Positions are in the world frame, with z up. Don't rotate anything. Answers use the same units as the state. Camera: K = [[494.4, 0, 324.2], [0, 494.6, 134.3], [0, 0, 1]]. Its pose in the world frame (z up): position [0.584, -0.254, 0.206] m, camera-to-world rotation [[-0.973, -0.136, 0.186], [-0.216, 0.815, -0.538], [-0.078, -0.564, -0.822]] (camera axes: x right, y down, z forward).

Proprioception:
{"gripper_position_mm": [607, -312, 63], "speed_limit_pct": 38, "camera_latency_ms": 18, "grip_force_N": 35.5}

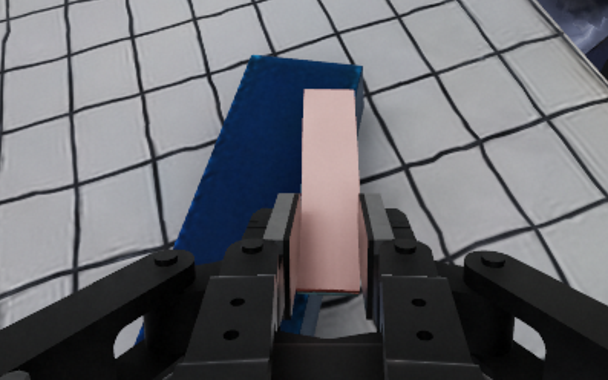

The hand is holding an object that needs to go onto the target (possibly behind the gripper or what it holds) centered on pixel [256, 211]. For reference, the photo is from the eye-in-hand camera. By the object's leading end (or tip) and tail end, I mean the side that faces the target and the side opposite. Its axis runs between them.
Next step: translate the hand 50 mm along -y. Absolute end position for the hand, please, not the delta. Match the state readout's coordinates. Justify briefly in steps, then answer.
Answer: Now at [607, -312, 63]
Move by [0, -50, 0]
x: 607 + 0 = 607
y: -312 - 50 = -362
z: 63 + 0 = 63
Answer: [607, -362, 63]
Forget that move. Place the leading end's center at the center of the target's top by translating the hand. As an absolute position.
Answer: [635, -304, 48]
